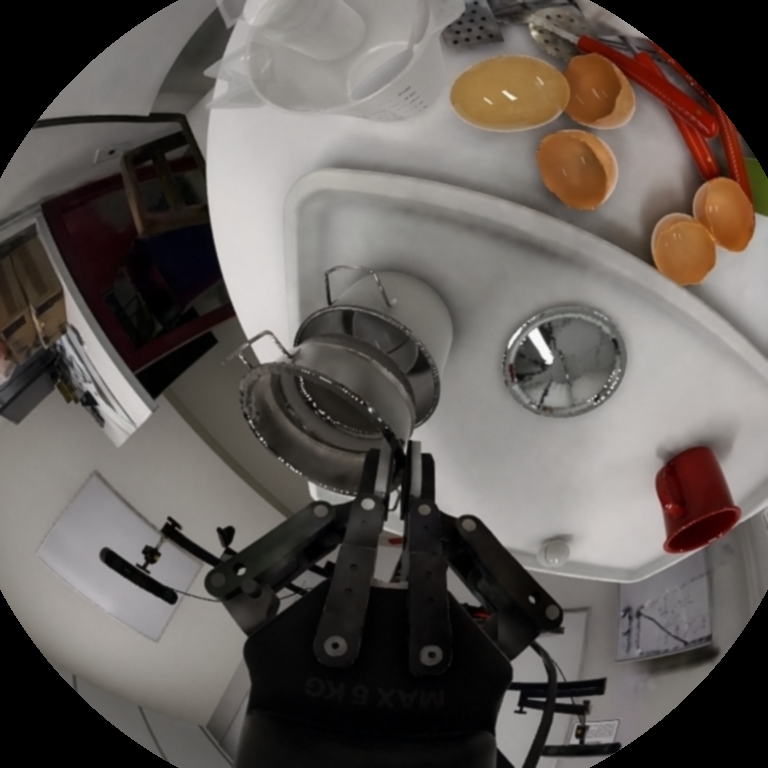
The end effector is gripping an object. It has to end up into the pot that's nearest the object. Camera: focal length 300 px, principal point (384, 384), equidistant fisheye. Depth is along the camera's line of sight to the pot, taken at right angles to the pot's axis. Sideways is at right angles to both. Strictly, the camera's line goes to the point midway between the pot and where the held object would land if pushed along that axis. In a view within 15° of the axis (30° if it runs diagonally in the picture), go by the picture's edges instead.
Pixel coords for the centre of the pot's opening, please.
(360, 379)
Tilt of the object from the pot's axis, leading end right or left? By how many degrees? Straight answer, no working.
Right, 1°
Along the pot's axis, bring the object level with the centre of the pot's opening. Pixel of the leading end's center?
(354, 386)
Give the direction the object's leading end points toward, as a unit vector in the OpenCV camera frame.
[0.34, -0.61, 0.72]
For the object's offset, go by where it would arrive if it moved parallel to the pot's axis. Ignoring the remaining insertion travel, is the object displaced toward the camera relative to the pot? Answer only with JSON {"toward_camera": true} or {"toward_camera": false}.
{"toward_camera": false}
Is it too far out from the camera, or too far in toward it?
Too far out from the camera, 8.3 mm.
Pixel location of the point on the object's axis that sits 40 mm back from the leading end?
(320, 436)
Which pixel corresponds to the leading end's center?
(351, 389)
